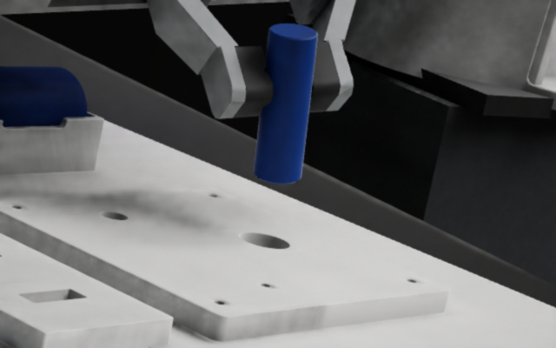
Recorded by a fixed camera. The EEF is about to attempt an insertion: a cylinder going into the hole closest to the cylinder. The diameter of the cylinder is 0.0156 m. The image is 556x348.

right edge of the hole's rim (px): (289, 245)
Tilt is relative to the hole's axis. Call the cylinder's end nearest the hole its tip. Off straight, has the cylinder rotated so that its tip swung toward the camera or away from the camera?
Away from the camera
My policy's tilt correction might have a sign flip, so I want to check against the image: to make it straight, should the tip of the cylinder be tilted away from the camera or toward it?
The tip should be tilted toward the camera.
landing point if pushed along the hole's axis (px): (263, 239)
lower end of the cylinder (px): (277, 175)
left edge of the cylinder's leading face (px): (253, 172)
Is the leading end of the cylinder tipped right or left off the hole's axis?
right
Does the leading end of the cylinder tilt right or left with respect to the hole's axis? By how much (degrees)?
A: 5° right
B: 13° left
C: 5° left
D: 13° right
A
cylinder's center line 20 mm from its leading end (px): (283, 117)
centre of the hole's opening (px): (264, 240)
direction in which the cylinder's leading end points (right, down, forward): [-0.10, 0.93, 0.36]
